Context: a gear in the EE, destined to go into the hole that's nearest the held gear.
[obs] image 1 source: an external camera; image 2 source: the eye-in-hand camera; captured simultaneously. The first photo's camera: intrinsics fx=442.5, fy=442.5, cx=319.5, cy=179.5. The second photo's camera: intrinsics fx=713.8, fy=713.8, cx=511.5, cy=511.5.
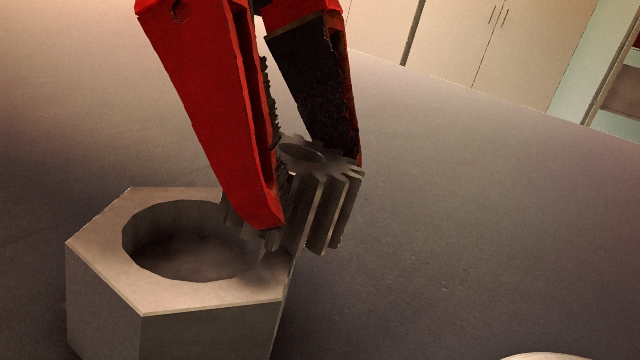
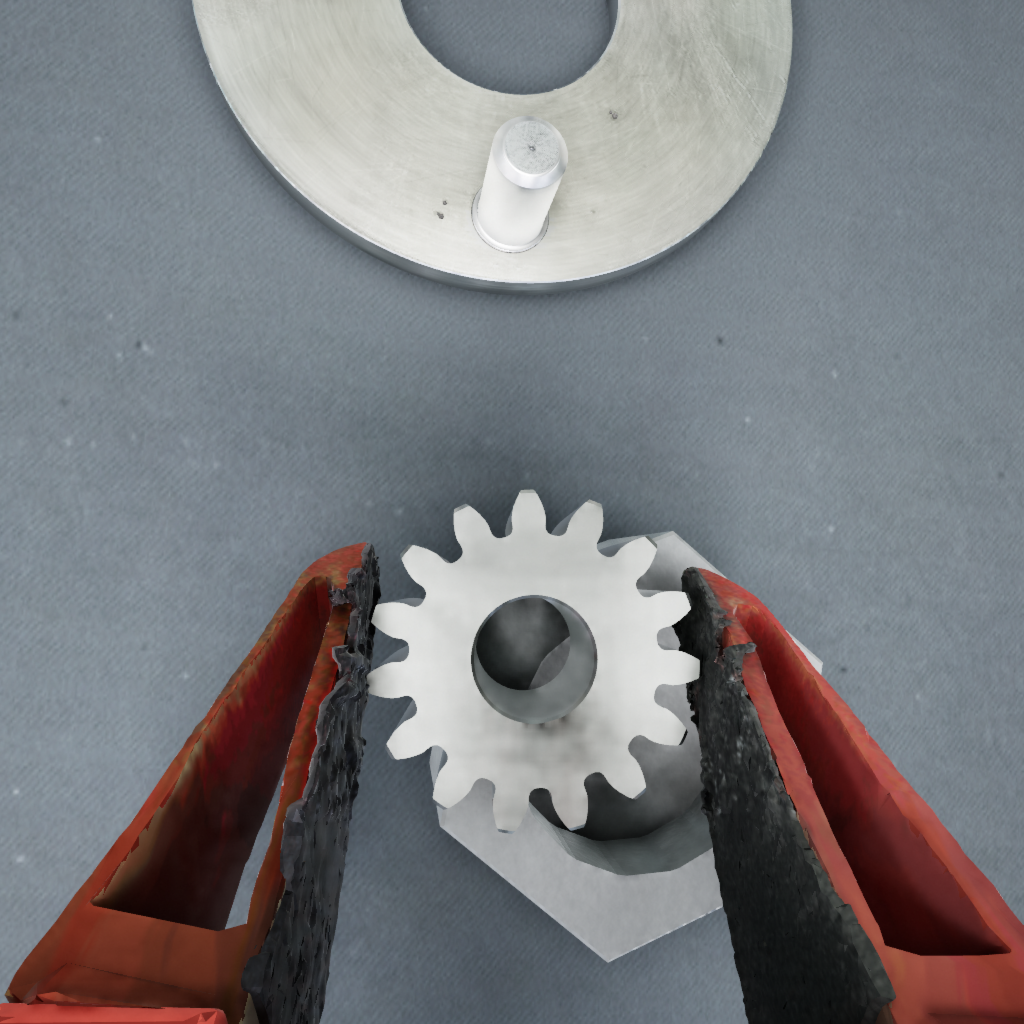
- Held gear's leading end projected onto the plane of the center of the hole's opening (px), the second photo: [518, 639]
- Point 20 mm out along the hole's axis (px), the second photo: [690, 774]
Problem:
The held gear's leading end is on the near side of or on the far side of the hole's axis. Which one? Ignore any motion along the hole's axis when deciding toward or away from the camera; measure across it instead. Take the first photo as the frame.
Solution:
Far side
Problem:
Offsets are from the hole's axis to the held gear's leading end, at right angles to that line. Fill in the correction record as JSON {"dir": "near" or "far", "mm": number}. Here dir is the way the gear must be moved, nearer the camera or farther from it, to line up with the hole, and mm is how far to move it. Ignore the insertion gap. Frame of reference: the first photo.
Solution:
{"dir": "near", "mm": 9.5}
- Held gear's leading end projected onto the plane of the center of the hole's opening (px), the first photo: [278, 231]
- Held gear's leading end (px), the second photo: [523, 641]
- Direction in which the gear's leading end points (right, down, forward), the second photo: [-0.04, 0.10, 0.99]
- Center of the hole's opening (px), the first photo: [197, 235]
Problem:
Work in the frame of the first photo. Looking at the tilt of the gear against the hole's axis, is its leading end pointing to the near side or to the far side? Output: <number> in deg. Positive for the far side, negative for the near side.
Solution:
-5
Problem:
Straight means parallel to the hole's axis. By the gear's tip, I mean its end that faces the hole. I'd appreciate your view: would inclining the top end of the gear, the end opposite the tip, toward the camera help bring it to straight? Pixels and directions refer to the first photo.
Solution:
Yes
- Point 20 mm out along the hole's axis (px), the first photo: [204, 179]
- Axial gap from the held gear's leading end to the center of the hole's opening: 4.2 mm
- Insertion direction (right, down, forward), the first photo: [-0.23, 0.87, 0.43]
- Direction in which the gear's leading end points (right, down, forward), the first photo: [-0.29, 0.90, 0.33]
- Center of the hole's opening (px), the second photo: [642, 740]
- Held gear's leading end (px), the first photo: [281, 221]
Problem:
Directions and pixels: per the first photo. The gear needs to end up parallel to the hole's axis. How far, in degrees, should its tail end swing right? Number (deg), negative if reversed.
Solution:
-4
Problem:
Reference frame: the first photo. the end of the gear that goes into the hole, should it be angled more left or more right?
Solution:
right
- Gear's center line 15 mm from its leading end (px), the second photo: [529, 650]
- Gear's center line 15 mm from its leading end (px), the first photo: [293, 181]
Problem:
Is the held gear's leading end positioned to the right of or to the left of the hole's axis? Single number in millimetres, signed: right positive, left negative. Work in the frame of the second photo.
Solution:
-21.1
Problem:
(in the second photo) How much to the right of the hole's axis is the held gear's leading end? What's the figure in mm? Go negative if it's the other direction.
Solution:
-21.1
